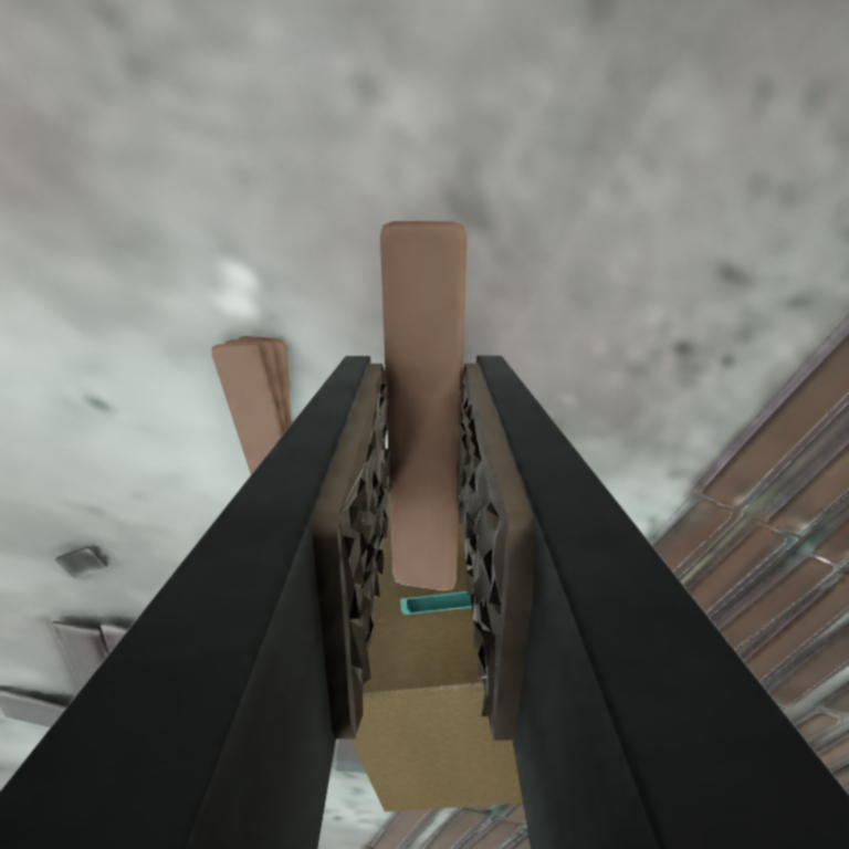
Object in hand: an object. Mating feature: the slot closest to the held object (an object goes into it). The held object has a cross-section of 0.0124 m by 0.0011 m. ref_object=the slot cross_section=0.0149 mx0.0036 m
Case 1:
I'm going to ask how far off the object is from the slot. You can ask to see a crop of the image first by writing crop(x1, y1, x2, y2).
crop(190, 350, 600, 760)
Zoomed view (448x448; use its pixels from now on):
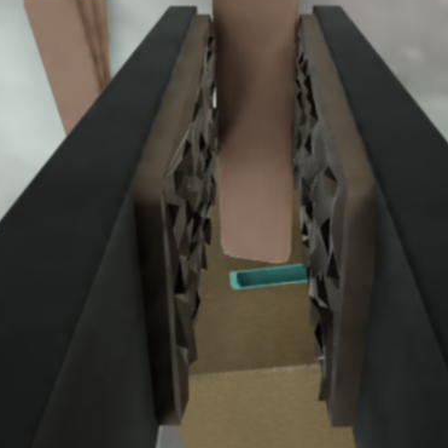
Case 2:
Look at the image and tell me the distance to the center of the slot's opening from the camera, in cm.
11.2 cm
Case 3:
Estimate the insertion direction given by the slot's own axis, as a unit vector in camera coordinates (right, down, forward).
[0.18, 0.85, 0.49]
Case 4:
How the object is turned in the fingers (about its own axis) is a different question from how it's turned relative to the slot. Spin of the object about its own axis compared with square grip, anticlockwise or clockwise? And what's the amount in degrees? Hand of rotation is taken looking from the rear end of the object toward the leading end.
11° clockwise
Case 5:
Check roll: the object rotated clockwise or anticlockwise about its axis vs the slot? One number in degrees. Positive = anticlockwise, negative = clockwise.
-9
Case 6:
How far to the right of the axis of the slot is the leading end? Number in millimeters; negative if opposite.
-2.5
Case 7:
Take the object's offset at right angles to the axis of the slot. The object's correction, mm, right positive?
2.5 mm
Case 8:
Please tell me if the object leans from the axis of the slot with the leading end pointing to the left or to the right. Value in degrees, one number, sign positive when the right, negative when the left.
-11
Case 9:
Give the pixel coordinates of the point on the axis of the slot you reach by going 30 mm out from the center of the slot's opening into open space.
(243, 153)
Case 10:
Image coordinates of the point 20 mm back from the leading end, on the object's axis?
(254, 164)
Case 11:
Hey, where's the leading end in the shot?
(255, 260)
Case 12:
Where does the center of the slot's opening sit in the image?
(273, 276)
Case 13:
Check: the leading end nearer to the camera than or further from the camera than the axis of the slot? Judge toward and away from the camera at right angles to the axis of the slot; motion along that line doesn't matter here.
Nearer
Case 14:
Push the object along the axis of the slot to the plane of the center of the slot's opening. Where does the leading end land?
(265, 298)
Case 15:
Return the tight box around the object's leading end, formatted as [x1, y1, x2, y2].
[222, 253, 287, 266]
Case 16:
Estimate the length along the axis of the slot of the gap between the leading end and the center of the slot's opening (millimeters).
10.3
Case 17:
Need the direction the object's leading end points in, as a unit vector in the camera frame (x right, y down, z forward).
[0.00, 0.91, 0.42]
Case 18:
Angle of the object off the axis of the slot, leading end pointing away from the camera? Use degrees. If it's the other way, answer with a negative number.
-3
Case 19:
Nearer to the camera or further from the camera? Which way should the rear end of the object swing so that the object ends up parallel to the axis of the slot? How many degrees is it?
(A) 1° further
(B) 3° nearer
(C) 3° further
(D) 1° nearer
B
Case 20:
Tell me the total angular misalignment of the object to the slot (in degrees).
11
